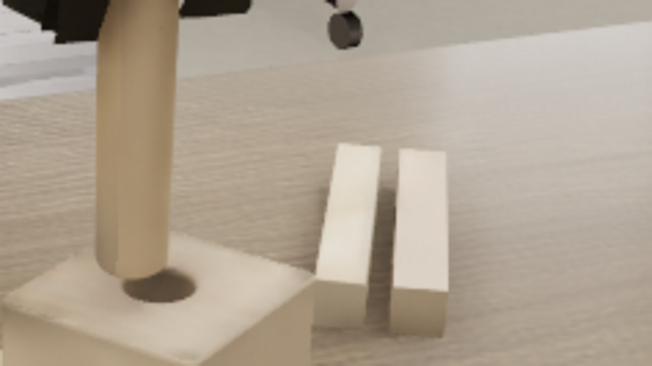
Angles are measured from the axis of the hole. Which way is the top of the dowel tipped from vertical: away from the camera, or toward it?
toward
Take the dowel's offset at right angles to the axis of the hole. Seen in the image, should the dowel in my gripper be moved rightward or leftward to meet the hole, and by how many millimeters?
Rightward, 3.5 mm
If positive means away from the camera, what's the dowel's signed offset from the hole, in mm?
-3.6 mm
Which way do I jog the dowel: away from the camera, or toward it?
away
